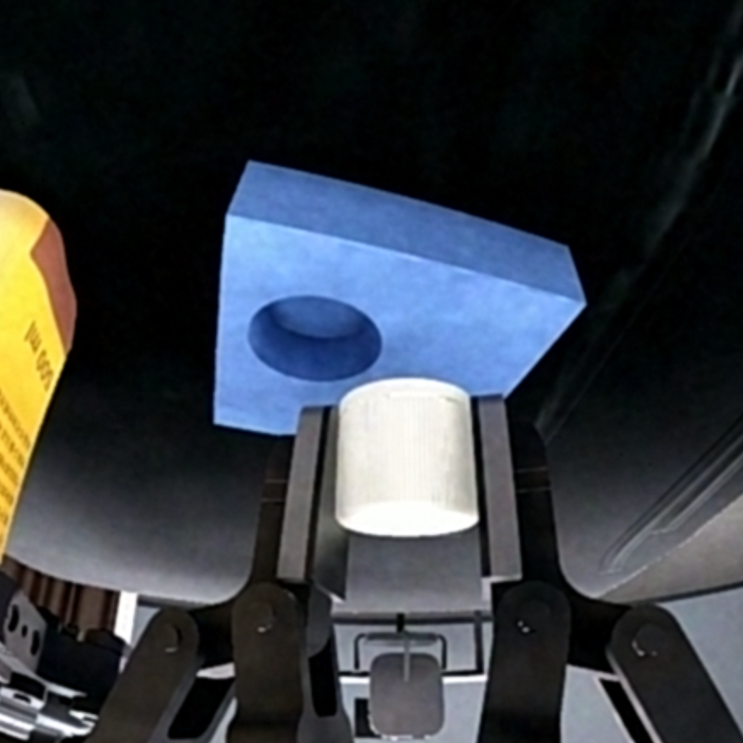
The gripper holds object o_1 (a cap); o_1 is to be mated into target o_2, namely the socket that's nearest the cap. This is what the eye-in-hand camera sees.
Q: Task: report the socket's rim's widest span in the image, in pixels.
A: 136

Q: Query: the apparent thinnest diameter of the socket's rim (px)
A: 85

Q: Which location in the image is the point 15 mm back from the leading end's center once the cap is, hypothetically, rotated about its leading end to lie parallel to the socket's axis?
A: [407, 471]

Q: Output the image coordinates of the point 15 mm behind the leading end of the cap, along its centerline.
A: [407, 475]

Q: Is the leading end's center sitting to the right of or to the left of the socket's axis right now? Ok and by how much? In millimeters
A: 22 mm right

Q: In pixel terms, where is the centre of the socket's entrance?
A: [314, 342]

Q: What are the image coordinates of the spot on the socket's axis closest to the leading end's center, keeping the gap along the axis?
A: [306, 404]

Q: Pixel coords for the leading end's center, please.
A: [407, 408]

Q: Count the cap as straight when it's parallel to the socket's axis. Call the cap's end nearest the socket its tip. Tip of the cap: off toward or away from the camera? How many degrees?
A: Toward, 7°

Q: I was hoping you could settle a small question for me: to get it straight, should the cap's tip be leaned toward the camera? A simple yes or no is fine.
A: No

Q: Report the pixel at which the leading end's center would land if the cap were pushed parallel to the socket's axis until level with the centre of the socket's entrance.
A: [406, 346]

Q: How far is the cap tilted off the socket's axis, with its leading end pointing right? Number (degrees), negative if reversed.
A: -1

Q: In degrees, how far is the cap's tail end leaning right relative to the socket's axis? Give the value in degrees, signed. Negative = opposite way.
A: +1

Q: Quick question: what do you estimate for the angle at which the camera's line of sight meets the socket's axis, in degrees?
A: 52

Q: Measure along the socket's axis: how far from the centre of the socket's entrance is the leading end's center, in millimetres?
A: 17 mm
